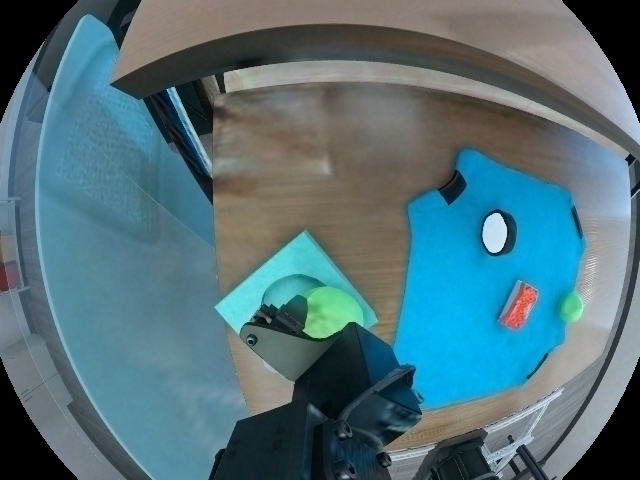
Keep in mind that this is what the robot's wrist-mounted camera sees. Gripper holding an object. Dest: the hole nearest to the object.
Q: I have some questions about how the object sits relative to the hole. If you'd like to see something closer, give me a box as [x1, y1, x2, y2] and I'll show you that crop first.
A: [200, 220, 450, 470]
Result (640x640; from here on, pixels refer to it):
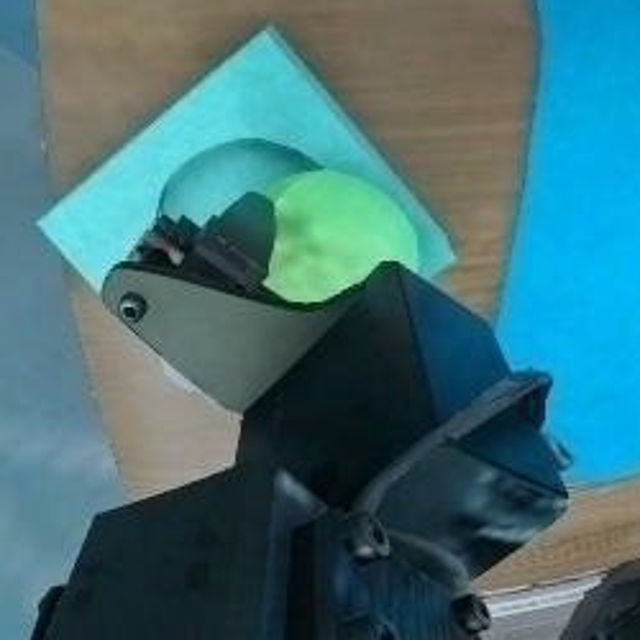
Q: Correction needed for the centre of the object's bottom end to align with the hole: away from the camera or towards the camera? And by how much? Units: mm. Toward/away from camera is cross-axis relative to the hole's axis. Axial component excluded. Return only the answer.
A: Towards, 4 mm
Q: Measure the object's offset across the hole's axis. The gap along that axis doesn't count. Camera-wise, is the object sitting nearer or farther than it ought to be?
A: farther
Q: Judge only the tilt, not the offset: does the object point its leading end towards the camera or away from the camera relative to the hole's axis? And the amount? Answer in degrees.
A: Away, 1°
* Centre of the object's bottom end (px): [317, 263]
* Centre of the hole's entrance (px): [252, 238]
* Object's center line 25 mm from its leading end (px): [317, 301]
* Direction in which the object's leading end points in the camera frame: [0.02, -0.10, 0.99]
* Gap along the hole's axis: 3 mm
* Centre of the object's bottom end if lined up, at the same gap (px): [251, 242]
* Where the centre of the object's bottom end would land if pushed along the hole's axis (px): [317, 259]
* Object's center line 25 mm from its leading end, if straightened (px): [316, 303]
